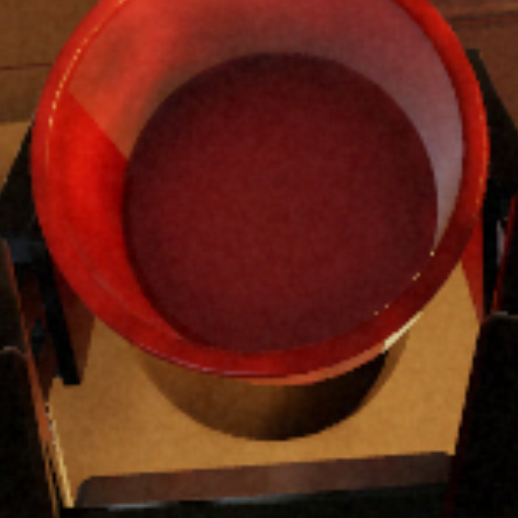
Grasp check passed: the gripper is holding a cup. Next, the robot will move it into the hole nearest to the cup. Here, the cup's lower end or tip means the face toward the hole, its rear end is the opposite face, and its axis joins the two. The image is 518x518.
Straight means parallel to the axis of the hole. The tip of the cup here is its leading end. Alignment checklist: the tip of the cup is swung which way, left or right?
right
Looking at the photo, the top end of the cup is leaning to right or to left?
left
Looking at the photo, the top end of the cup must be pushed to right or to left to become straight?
right
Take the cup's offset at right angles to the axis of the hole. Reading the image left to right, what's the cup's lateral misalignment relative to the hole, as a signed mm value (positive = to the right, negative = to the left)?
-1.3 mm
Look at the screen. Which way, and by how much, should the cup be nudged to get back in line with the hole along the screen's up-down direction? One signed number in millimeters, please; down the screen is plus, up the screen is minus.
+3.4 mm
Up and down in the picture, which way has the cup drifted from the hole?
Up
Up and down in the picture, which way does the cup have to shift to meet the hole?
Down
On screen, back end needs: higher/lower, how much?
Higher, 4°
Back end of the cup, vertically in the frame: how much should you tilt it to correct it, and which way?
4°, up
